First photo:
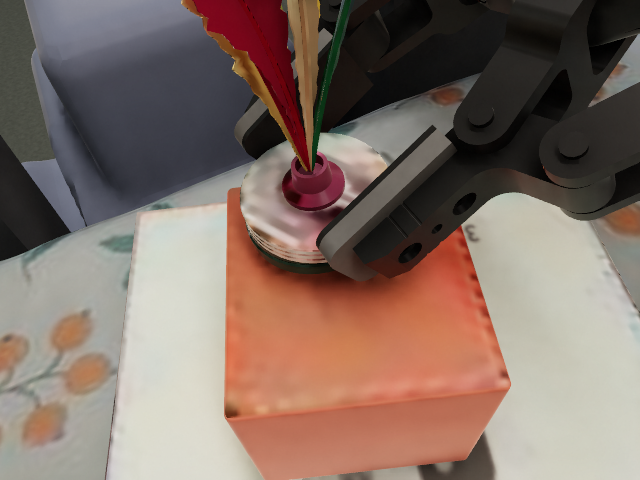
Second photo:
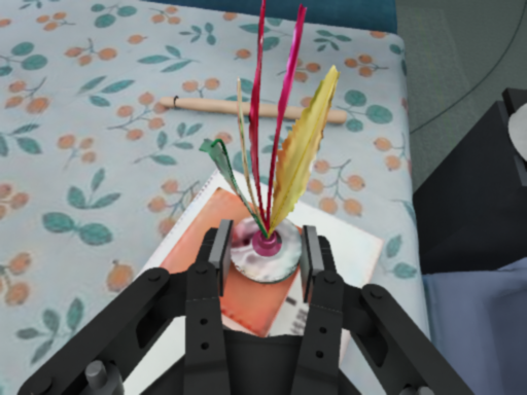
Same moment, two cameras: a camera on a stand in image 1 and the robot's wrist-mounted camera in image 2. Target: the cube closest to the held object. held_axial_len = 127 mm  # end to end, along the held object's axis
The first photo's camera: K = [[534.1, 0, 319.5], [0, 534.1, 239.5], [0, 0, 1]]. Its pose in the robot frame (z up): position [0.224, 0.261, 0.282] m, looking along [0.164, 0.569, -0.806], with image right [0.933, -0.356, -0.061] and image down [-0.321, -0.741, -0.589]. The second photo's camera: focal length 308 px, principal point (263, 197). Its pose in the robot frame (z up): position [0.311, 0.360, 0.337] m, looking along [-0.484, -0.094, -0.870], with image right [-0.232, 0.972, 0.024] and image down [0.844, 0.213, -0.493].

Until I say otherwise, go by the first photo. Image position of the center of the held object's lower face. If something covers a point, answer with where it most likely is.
(316, 215)
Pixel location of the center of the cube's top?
(349, 271)
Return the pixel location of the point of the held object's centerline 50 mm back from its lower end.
(284, 68)
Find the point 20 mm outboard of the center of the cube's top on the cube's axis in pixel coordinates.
(347, 227)
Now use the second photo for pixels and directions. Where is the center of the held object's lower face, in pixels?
(267, 251)
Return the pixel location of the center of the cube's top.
(238, 252)
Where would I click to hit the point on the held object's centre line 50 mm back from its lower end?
(271, 206)
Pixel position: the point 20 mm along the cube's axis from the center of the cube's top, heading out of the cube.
(236, 240)
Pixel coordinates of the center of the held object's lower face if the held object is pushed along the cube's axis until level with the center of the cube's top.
(266, 255)
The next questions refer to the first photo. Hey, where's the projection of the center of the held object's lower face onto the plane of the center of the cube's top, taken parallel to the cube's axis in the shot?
(318, 228)
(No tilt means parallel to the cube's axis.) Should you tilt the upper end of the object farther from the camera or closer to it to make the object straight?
farther
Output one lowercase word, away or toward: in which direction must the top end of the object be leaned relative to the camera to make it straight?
away
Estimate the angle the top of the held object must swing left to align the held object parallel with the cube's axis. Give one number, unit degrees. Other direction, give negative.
-4
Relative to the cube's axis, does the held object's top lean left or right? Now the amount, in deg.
left, 4°
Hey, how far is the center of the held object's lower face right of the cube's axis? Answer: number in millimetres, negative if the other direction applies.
-8
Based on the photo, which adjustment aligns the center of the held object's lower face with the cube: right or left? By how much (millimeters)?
right, 8 mm
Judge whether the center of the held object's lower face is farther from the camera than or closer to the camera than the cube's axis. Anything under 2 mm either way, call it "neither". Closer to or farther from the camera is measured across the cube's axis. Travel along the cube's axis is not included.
farther
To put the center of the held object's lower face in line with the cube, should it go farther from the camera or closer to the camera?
closer
